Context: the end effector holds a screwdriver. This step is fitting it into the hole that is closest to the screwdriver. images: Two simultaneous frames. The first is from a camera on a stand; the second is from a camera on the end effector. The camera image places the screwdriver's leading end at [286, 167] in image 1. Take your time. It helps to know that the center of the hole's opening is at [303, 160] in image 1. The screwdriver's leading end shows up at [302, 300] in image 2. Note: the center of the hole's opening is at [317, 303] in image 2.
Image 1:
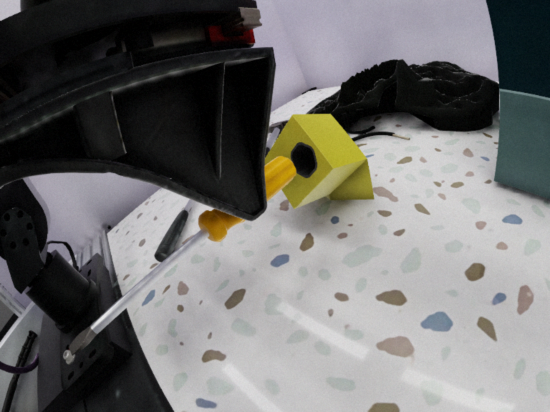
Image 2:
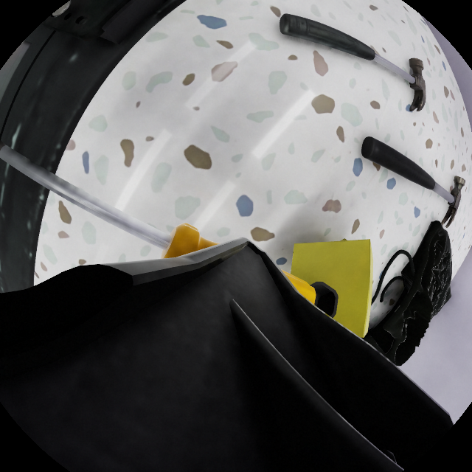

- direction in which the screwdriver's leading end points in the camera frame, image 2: [0.80, 0.43, 0.43]
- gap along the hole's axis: 17.7 mm
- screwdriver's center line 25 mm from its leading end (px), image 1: [261, 186]
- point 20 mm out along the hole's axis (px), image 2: [305, 300]
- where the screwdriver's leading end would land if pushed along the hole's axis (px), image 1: [304, 162]
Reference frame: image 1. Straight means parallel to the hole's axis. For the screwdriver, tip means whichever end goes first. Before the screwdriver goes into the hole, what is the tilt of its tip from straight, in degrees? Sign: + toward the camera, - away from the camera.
-3°
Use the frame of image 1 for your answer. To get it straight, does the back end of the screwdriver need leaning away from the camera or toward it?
Away from the camera
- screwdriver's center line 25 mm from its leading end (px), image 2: [267, 286]
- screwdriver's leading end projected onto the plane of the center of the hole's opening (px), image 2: [313, 302]
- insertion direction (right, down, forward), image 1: [0.75, -0.28, 0.59]
